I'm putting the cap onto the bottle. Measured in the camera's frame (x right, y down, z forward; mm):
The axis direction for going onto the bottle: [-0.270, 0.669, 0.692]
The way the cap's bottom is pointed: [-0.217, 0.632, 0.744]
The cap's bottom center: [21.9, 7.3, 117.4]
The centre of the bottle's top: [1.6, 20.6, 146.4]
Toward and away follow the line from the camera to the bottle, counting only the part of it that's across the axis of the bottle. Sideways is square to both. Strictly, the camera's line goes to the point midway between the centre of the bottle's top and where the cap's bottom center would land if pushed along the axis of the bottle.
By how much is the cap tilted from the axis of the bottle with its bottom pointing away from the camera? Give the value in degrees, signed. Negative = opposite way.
4.6

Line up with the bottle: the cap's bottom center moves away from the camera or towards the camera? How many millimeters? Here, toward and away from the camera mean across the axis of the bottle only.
4.5 mm away

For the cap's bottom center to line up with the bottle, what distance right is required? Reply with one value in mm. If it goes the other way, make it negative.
-14.9

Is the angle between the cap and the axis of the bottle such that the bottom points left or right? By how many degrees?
1.2° right
